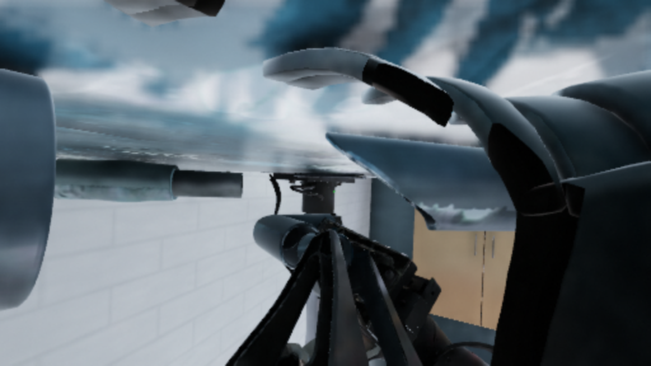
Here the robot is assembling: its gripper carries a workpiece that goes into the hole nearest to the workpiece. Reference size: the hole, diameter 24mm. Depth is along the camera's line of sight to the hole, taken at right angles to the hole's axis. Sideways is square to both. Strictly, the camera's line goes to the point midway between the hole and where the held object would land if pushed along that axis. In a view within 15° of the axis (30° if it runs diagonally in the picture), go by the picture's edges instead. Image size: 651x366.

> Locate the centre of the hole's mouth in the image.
(302, 246)

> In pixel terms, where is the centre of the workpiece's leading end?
(311, 250)

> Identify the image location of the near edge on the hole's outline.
(285, 238)

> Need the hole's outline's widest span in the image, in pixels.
42

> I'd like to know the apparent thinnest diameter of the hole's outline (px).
36

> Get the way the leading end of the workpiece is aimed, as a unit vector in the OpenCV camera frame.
[-0.62, 0.14, 0.77]

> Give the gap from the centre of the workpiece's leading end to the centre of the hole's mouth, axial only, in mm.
8.4

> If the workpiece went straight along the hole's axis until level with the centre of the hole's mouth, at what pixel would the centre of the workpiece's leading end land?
(304, 247)

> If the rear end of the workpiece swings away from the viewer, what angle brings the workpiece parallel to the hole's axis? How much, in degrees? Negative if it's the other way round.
-2

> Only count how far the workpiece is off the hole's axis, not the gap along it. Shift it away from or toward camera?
Toward

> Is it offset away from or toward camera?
Away
